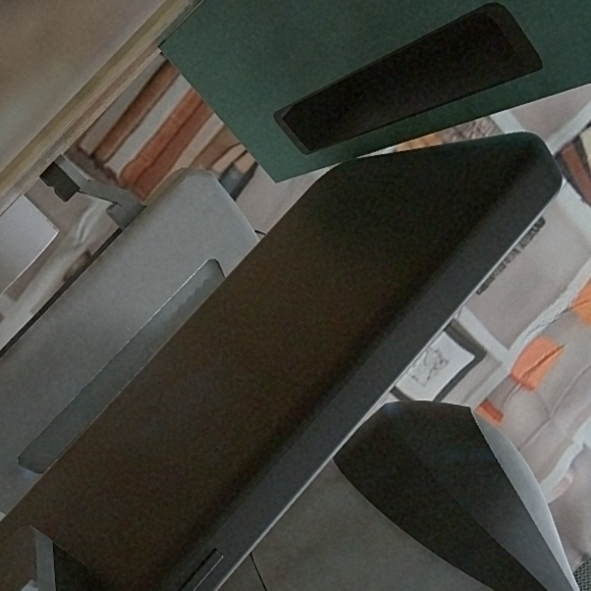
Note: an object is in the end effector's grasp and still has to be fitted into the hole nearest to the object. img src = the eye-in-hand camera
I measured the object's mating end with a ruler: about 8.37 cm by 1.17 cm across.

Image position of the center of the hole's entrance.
(377, 96)

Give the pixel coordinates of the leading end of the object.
(437, 161)

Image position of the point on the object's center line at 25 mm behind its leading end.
(371, 233)

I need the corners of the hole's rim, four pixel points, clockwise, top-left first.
(277, 113), (486, 7), (528, 70), (309, 151)

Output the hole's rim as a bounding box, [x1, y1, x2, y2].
[277, 7, 528, 151]

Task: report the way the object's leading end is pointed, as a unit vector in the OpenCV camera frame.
[0.67, -0.73, 0.13]

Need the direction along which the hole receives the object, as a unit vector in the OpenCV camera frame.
[0.64, -0.75, 0.16]

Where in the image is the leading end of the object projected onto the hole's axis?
(373, 101)

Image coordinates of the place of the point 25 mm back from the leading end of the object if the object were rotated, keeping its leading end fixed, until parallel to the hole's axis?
(375, 234)

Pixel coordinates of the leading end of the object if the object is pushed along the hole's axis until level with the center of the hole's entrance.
(441, 156)

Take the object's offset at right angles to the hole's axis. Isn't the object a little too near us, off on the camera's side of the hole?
No

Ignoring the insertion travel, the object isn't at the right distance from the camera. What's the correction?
Bring it closer to the camera.

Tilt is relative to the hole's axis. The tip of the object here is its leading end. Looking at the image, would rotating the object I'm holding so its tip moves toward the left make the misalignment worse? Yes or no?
No

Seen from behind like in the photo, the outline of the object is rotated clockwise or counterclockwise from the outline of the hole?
clockwise

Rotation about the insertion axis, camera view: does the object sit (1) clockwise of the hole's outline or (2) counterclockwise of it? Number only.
1

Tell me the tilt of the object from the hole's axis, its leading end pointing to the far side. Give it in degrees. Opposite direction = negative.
-2

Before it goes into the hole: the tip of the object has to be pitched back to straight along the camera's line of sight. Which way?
Away from the lens

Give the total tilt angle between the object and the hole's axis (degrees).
3
